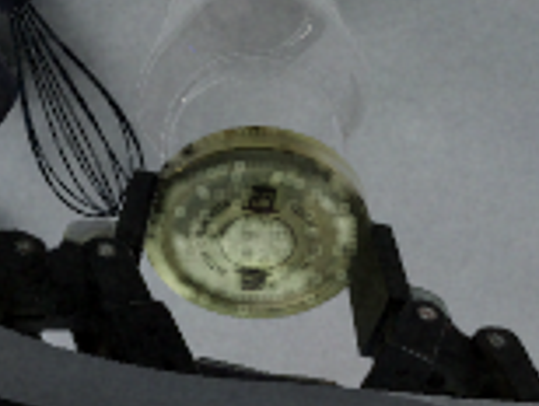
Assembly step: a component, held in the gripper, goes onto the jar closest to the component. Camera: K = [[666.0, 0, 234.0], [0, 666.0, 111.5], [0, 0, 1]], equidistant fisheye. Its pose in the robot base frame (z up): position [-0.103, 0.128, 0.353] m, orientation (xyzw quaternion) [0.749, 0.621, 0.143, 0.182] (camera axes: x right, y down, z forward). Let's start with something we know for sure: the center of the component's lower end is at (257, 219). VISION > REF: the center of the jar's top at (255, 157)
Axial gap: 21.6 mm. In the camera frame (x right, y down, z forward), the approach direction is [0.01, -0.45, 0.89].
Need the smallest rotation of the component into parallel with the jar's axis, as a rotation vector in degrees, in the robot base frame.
[-2, -3, 0]
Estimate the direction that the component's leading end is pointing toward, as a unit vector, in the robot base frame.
[-0.06, 0.04, -1.00]
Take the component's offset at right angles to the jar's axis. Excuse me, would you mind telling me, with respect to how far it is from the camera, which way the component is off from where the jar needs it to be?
Too far from the camera
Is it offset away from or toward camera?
Away
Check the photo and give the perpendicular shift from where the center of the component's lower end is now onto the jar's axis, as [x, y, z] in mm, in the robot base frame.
[-8.4, 1.4, 0.0]
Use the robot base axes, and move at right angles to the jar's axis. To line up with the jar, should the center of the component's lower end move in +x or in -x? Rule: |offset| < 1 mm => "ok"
-x
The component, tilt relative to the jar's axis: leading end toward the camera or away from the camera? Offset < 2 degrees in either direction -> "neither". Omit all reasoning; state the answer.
toward
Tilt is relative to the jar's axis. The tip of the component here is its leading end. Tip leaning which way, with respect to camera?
Toward the camera.
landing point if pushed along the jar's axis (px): (256, 180)
